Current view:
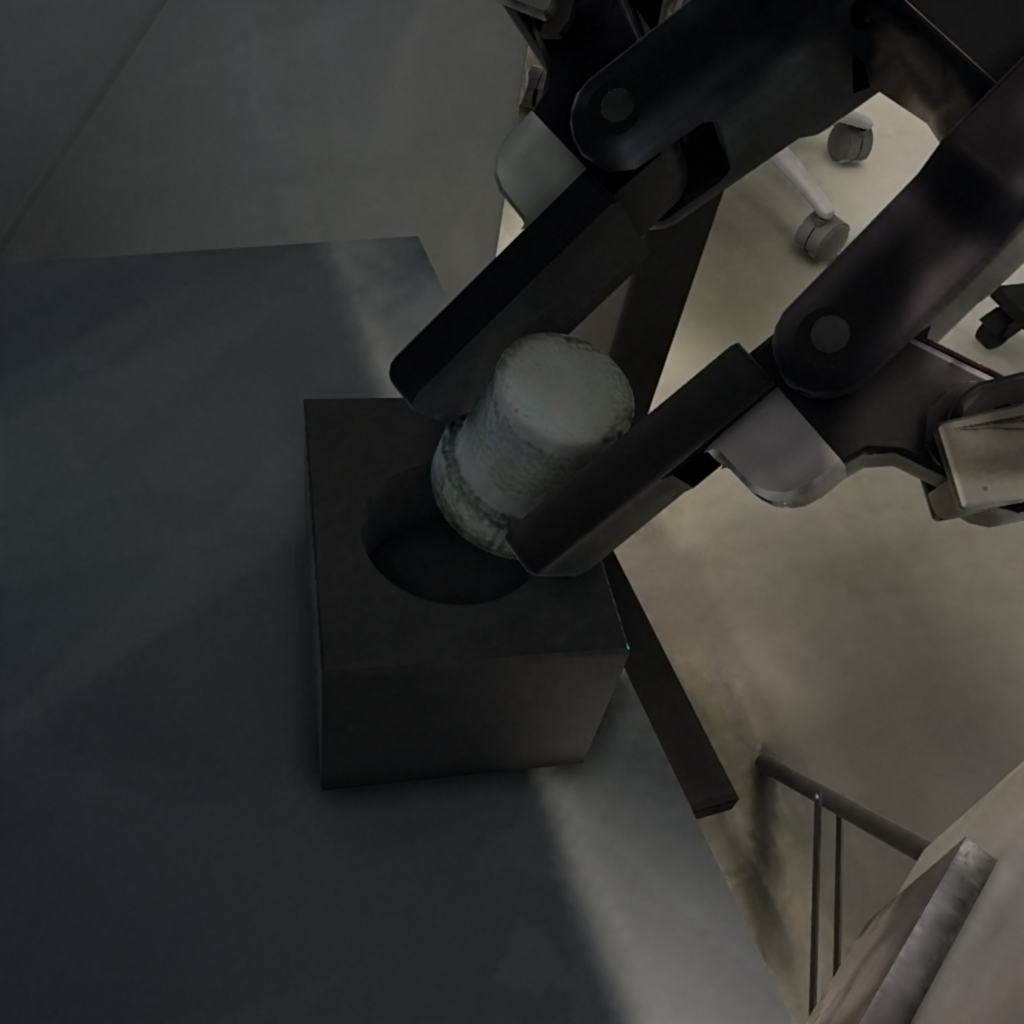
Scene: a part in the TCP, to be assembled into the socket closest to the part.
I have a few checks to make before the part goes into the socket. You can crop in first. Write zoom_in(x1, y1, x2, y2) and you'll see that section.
zoom_in(240, 250, 730, 740)
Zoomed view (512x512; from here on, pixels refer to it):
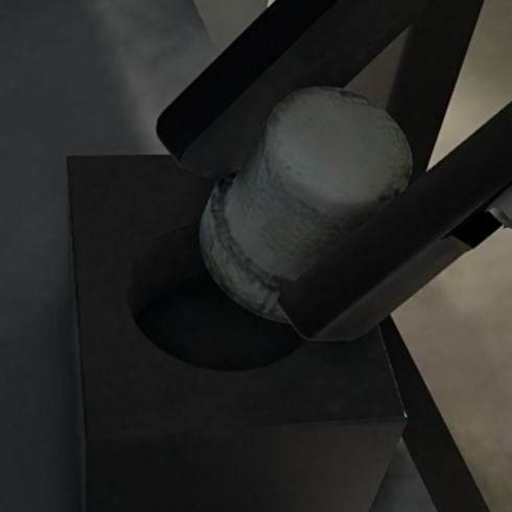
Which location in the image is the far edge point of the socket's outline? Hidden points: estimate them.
(238,224)
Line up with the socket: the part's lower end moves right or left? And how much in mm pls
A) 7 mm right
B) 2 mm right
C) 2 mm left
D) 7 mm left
D
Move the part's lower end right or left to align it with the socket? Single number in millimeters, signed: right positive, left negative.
-7
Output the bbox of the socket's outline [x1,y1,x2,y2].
[126, 221, 319, 370]
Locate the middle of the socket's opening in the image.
(223,291)
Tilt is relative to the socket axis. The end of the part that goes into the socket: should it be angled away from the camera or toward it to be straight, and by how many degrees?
Toward the camera, 6.8°
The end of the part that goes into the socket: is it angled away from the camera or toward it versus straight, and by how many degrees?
Away from the camera, 6.8°
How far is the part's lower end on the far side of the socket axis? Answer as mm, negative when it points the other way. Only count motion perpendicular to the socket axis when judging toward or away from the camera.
+6
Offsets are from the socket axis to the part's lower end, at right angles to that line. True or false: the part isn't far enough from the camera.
False
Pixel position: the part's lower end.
(283,248)
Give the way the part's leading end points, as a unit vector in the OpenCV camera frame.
[-0.30, 0.52, 0.80]
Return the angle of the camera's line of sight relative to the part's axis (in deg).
38.5 deg
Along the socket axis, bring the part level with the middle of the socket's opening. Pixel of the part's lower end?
(278,272)
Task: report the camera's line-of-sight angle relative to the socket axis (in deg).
40.7 deg
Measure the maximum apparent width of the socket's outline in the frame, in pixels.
194 px
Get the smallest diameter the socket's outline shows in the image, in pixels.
147 px
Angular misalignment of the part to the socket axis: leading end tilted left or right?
Left
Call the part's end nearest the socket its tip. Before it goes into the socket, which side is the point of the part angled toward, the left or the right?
It's angled toward the left.
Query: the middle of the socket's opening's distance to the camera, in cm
14.8 cm
